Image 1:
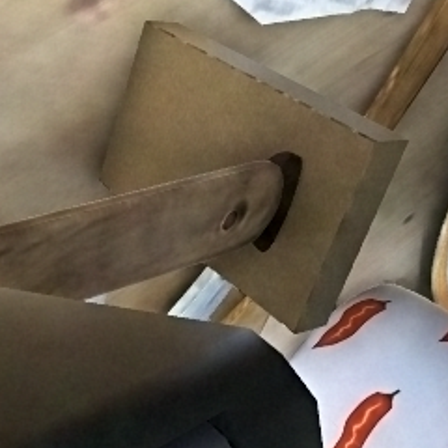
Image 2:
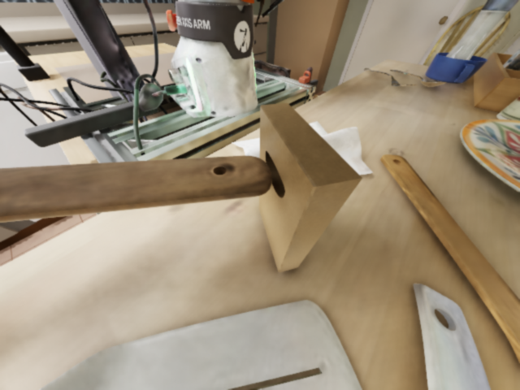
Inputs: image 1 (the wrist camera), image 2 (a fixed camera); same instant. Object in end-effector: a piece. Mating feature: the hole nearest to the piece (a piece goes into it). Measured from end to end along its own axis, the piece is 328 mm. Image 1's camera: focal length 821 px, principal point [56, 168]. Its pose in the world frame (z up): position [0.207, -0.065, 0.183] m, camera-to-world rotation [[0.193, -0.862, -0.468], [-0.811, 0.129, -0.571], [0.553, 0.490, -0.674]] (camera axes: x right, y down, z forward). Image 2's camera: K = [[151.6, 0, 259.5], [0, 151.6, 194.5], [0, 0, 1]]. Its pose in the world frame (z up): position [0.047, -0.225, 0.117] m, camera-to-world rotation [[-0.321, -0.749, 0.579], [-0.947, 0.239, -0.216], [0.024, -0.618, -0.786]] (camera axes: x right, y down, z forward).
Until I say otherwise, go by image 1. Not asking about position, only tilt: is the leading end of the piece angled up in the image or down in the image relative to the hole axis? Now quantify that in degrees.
Up, 4°

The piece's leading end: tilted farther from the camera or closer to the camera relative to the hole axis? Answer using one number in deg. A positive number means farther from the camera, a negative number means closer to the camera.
5
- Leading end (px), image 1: [264, 197]
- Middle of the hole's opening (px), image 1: [270, 198]
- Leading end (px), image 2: [267, 175]
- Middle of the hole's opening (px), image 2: [273, 175]
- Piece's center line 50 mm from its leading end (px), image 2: [160, 183]
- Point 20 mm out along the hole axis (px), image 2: [235, 181]
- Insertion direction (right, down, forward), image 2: [0.97, -0.18, 0.17]
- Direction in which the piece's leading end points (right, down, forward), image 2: [0.96, -0.11, 0.27]
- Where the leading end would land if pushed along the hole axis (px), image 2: [273, 174]
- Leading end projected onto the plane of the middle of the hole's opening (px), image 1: [270, 196]

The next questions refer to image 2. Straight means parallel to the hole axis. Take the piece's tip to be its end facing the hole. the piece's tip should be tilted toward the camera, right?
yes

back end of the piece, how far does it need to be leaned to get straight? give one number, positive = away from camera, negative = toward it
+5°
